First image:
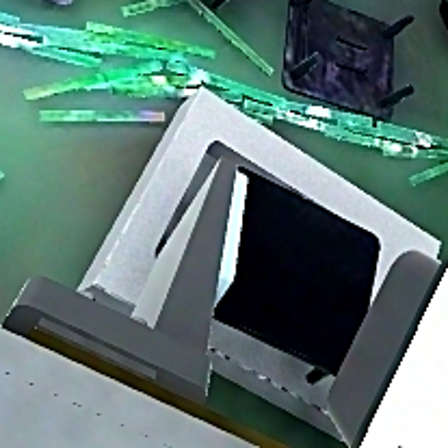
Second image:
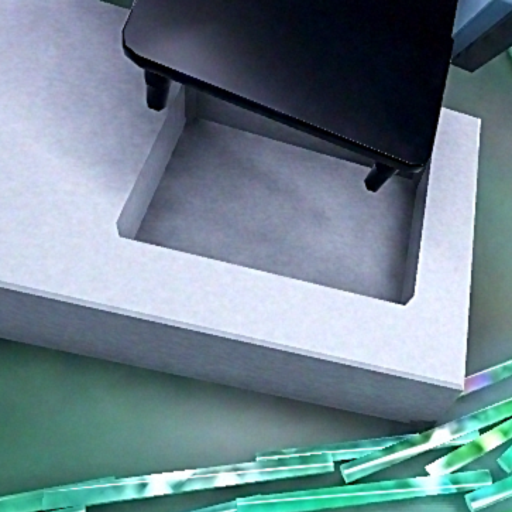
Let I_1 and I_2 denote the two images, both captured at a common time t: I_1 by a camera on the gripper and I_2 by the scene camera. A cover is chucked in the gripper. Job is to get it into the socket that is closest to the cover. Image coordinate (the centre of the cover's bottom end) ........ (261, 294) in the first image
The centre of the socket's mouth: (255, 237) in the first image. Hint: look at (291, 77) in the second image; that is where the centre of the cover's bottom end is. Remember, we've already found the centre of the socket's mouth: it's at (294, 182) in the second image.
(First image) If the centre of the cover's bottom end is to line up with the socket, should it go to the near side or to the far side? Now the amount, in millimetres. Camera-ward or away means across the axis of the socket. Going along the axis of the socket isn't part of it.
far side, 8.3 mm

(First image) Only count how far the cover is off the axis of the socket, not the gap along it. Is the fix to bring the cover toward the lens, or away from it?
Away from the lens, 8.3 mm.

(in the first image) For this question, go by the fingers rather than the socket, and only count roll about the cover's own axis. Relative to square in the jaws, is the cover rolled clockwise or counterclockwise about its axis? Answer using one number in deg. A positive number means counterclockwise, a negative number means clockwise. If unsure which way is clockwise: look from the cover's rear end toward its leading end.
-1

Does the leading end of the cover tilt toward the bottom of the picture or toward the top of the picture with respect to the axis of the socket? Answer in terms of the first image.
down

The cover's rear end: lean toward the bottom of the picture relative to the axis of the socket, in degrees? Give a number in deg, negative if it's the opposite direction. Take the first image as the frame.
-15

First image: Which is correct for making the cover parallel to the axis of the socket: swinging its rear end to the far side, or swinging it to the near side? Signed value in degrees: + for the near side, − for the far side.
3

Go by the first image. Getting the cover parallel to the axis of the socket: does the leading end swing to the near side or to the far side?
far side
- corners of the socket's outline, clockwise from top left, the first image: (213, 136), (343, 219), (299, 344), (150, 259)
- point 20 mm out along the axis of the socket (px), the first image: (290, 221)
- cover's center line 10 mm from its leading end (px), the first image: (277, 277)
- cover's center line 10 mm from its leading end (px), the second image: (305, 39)
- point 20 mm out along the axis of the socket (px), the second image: (311, 89)
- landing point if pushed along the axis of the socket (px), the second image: (286, 113)
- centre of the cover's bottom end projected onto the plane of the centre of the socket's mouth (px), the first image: (247, 299)

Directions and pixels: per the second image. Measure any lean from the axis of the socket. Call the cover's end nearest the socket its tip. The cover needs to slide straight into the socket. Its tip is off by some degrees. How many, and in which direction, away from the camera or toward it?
14 degrees, away from the camera.

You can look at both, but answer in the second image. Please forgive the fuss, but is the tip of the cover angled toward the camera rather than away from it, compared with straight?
No
